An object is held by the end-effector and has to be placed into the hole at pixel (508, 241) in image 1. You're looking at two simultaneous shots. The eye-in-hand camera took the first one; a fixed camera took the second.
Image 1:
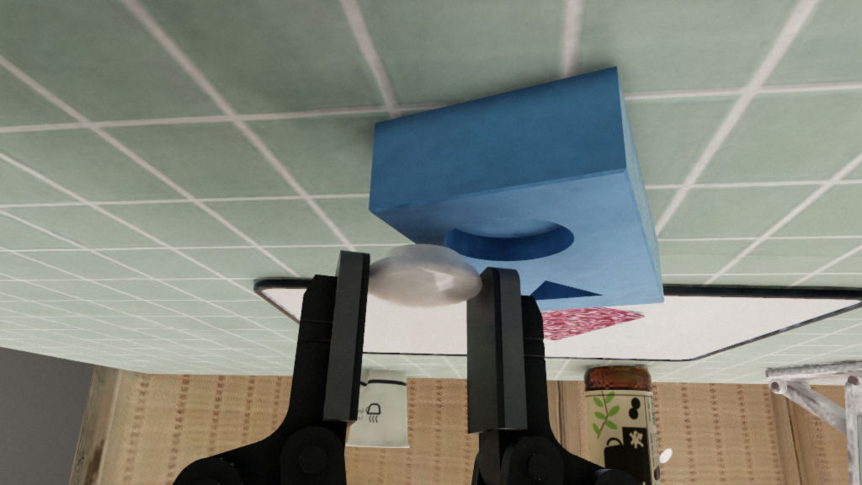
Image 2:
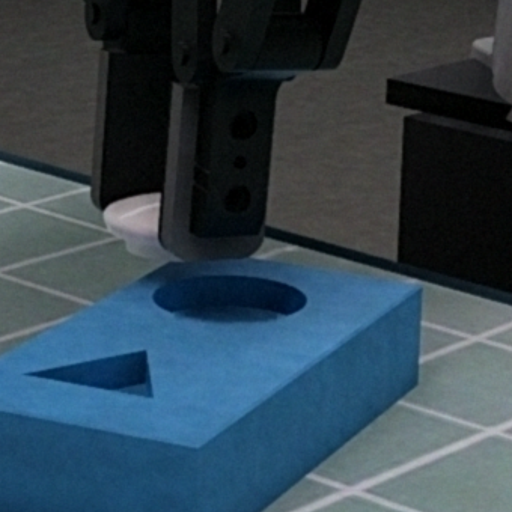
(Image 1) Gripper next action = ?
Swing the object's rear end 2.8 deg to the far side, pivoting on its leading end. Shift the object 0.022 m right and 0.002 m to the far side. Then guide it straight in.
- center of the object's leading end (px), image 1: (423, 258)
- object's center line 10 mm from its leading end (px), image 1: (421, 296)
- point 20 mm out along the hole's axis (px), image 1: (509, 318)
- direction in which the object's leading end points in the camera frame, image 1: [0.02, -0.92, 0.38]
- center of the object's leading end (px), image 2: (169, 249)
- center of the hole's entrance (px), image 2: (229, 298)
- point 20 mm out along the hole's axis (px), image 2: (232, 207)
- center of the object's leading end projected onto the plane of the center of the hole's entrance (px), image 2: (169, 273)
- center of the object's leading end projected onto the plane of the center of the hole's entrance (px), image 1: (423, 238)
